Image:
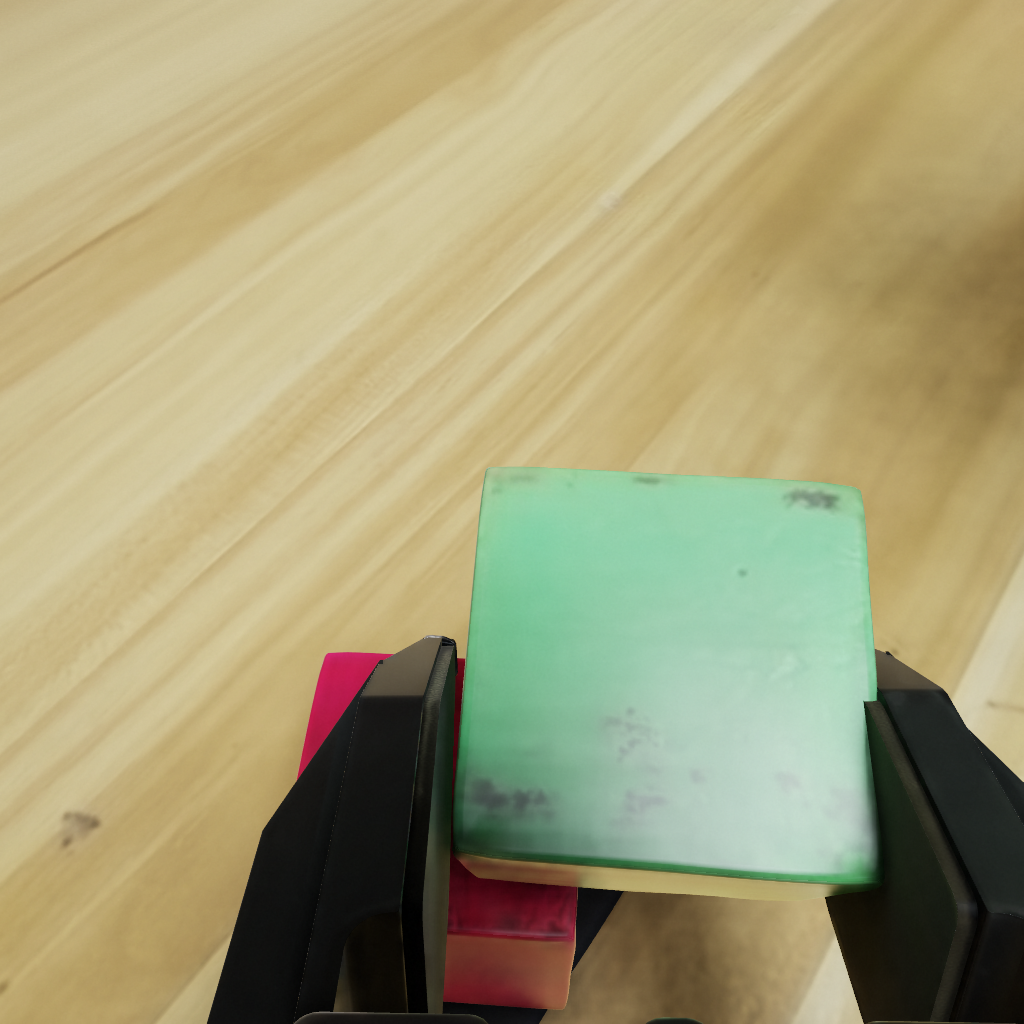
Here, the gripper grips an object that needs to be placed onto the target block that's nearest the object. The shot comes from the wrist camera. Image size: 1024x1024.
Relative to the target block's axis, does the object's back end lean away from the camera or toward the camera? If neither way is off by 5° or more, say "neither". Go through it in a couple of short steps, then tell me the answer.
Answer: Bottom at (635, 731)
30 mm back along its center line: (660, 676)
If it were straight, that would be at (662, 608)
The difference has a component of 63.1 px toward the camera
At about 8.07 px/mm, that's 63.1 / 8.07 = 7.8 mm
Its back end leans asin(7.8 / 30) = 15° that way, so its bottom points away from the camera
Answer: Toward

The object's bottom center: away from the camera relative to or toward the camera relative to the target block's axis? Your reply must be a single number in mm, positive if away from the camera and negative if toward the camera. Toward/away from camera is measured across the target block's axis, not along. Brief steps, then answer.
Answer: Bottom at (635, 731), target block at (437, 779)
Gap along the axis ≈ 7.9 mm
Pushed straight on, it lands at (630, 757)
Its miss has a component of 32.1 px away from the camera
Scale that way ≈ 6.84 px/mm
Offset = 32.1 / 6.84 = 4.7 mm
Answer: 4.7

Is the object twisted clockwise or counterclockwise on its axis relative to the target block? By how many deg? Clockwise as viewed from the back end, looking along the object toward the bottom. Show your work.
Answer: Across its bottom, its midline runs from (488, 721) to (785, 742)
Matched to the target block, that would run from (488, 723) to (785, 739)
So it's rolled about 1° clockwise
Answer: Clockwise, 1°

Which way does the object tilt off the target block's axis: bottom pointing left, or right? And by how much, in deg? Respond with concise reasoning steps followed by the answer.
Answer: Bottom at (635, 731)
30 mm back along its center line: (660, 676)
If it were straight, that would be at (662, 608)
The difference has a component of 3.6 px left
At about 9.39 px/mm, that's 3.6 / 9.39 = 0.4 mm
Its back end leans asin(0.4 / 30) = 1° that way, so its bottom points right
Answer: Right, 1°

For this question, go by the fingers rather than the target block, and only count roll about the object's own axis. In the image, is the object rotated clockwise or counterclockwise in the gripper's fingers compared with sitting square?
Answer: clockwise

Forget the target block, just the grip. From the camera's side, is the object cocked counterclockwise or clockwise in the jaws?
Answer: clockwise

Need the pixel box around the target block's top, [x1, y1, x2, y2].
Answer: [264, 647, 583, 940]

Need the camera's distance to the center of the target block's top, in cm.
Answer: 14.1 cm

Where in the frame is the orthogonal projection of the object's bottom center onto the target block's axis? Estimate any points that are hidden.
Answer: (433, 754)

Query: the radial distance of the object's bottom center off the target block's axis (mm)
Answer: 26.8 mm
